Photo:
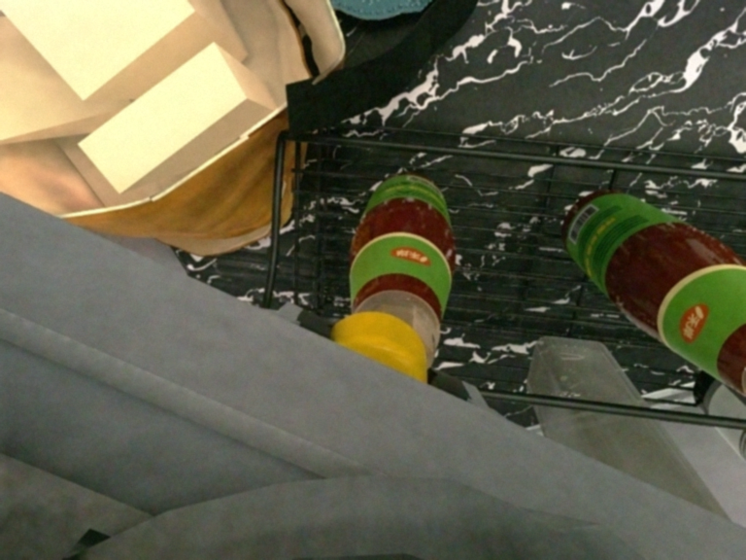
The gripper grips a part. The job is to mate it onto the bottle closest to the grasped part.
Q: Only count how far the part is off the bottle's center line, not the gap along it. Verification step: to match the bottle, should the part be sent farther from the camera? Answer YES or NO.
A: YES
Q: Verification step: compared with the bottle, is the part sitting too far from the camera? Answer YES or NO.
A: NO
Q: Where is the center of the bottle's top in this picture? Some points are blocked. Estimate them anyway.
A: (391, 361)
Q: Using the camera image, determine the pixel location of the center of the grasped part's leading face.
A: (373, 358)
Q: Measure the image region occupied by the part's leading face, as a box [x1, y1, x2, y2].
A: [321, 310, 426, 402]
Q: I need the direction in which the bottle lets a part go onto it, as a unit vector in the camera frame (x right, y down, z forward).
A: [0.09, -0.38, 0.92]
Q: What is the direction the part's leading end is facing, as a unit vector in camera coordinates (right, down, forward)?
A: [0.10, -0.37, 0.93]
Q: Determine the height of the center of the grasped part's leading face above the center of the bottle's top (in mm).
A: 2.7 mm
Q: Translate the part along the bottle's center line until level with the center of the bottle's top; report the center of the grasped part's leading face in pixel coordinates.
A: (374, 353)
